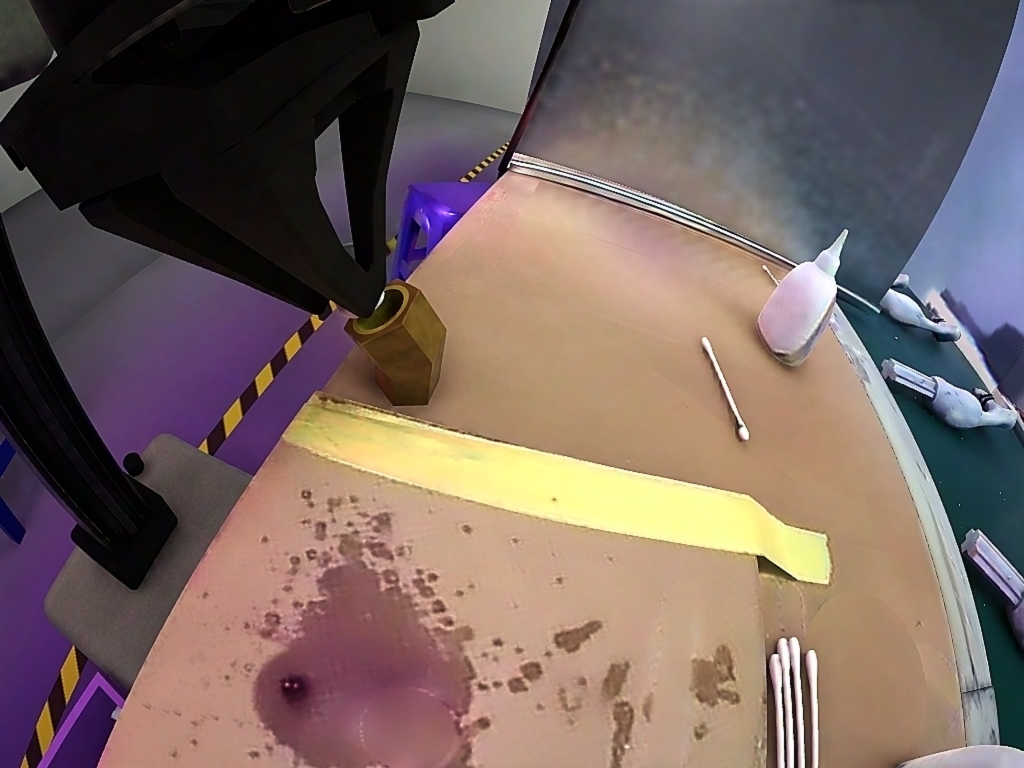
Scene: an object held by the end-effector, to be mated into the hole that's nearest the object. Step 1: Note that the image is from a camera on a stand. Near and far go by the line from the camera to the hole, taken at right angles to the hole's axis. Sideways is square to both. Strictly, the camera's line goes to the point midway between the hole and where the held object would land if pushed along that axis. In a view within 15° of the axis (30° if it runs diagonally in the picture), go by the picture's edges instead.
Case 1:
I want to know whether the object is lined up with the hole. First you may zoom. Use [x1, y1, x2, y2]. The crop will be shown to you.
[310, 260, 430, 380]
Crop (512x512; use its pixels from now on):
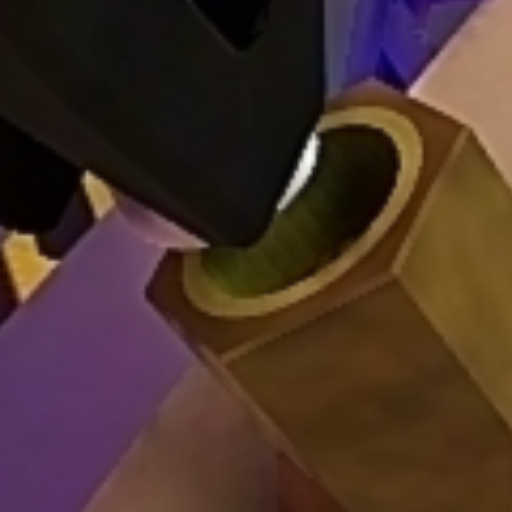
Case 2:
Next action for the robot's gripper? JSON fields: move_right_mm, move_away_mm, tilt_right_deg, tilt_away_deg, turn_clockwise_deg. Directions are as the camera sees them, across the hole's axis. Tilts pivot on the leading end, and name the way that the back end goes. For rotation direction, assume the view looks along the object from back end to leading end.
{"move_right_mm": 3.2, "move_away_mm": -3.8, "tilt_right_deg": -10, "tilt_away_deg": 8, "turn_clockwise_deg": 0}
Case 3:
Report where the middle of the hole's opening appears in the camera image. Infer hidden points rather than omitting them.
[298, 208]
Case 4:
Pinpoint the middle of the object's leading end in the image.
[220, 175]
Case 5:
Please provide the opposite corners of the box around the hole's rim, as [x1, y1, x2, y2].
[201, 124, 399, 297]
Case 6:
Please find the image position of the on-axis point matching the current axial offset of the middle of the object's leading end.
[268, 168]
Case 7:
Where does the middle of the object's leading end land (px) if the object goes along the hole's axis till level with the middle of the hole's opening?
[250, 214]
